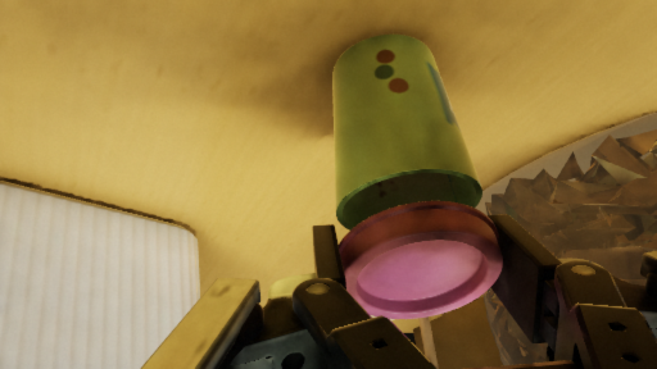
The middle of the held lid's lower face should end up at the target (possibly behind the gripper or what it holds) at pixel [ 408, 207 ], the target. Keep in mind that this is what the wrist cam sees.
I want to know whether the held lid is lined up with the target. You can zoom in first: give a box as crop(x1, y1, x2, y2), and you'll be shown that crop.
crop(290, 110, 530, 350)
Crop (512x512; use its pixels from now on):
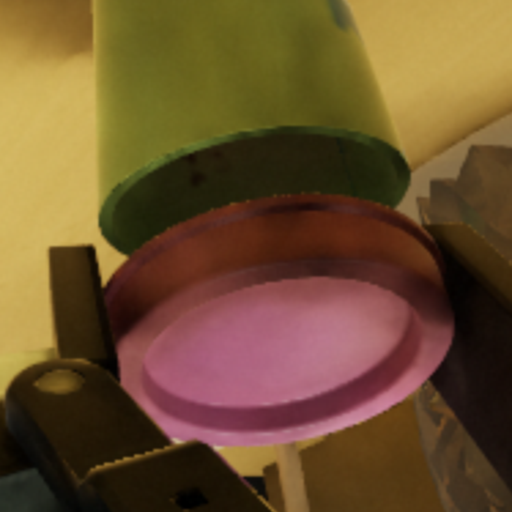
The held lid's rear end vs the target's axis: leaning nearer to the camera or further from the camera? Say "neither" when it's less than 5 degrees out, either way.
Nearer
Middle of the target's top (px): (253, 207)
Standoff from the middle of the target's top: 13.9 mm
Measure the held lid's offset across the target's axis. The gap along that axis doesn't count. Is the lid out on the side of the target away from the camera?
Yes
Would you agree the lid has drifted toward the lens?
No
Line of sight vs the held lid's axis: 57 degrees
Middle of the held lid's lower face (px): (267, 306)
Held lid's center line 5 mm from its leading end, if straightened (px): (273, 339)
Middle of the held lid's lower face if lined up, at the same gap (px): (270, 297)
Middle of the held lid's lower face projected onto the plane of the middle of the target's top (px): (250, 217)
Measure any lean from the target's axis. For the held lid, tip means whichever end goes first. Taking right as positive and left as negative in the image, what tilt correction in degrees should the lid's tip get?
2°
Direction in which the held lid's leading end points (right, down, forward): [-0.09, -0.74, 0.67]
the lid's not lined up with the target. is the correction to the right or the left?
to the right
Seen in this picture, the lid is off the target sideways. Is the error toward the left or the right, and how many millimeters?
Toward the left, 0.6 mm
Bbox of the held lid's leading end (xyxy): [94, 192, 442, 397]
